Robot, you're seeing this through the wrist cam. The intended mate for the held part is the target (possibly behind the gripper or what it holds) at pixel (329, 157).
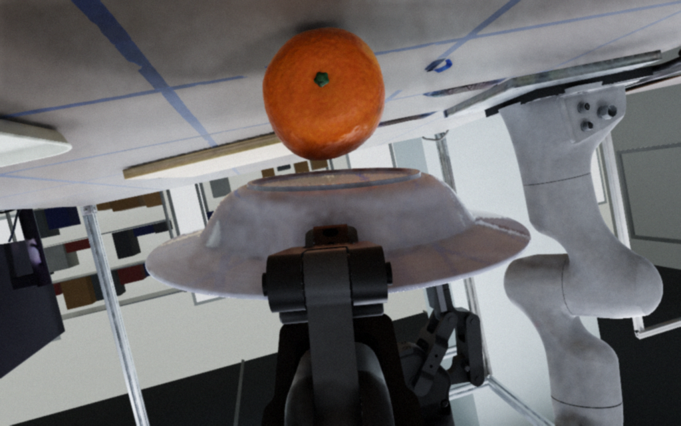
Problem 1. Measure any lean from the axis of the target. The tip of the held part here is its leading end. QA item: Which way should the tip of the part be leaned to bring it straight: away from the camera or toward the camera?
The tip should be leaned 6° away from the camera.
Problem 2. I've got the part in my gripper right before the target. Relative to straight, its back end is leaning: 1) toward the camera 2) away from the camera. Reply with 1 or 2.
2
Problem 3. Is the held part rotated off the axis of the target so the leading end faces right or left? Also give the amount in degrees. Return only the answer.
8° right
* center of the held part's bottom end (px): (333, 175)
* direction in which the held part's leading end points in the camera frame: [-0.07, -0.98, -0.17]
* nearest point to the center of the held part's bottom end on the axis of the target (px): (333, 175)
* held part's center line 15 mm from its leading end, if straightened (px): (339, 199)
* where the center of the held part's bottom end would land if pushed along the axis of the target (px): (329, 156)
